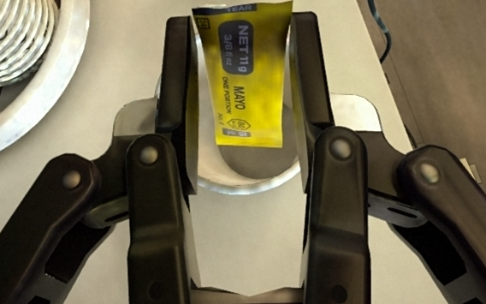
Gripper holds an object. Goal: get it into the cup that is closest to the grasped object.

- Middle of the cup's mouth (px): (237, 100)
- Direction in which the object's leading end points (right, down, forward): [0.08, 0.60, 0.80]
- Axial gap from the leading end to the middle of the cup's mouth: 18.2 mm
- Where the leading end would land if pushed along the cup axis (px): (253, 151)

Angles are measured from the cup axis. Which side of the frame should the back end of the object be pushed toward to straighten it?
Left

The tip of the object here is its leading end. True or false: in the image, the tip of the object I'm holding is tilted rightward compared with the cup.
False

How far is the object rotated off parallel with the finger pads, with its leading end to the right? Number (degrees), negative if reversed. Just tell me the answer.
0

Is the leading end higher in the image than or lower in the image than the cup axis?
Lower

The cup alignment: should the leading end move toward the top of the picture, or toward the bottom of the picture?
Up

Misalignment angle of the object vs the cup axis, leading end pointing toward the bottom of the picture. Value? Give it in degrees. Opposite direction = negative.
15

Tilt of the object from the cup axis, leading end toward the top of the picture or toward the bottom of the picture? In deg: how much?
Down, 15°
